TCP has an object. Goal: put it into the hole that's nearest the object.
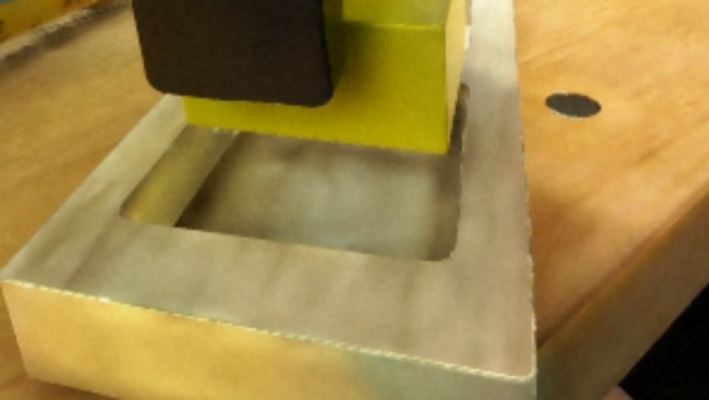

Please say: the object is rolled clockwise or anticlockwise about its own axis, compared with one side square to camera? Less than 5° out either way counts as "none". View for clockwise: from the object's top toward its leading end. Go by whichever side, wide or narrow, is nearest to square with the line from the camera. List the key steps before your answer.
Across its leading end, its midline runs from [227, 73] to [458, 93]
Square to the camera, that would run from [219, 89] to [456, 77]
So it's rolled about 16° clockwise
So: clockwise

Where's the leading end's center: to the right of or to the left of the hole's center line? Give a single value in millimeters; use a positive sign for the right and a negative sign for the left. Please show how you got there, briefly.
Leading end at [336, 83], hole at [313, 142]
Gap along the axis ≈ 6.1 mm
Pushed straight in, it lands at [338, 122]
Its miss has a component of 26.2 px to the right
Scale that way ≈ 7.33 px/mm
Offset = 26.2 / 7.33 = 3.6 mm
So: 3.6

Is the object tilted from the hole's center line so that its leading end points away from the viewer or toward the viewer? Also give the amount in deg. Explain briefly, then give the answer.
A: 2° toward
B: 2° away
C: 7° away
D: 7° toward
Leading end at [336, 83]
10 mm back along its center line: [332, 16]
If it were straight, that would be at [332, 15]
The difference has a component of 0.9 px toward the viewer
At about 2.8 px/mm, that's 0.9 / 2.8 = 0.3 mm
Its top leans asin(0.3 / 10) = 2° that way, so its leading end points away from the viewer
So: B

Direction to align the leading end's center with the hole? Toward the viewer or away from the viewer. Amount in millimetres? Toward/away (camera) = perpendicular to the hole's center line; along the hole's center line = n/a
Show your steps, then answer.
Leading end at [336, 83], hole at [313, 142]
Gap along the axis ≈ 6.1 mm
Pushed straight in, it lands at [338, 122]
Its miss has a component of 18.4 px away from the viewer
Scale that way ≈ 3.9 px/mm
Offset = 18.4 / 3.9 = 4.7 mm
So: toward, 4.7 mm

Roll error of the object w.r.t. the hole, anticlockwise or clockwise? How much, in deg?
clockwise, 1°

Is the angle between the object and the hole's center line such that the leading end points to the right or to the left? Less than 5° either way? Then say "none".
none

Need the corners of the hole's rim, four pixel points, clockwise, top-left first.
[233, 68], [469, 83], [454, 270], [110, 218]

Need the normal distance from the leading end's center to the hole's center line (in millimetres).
5.9 mm
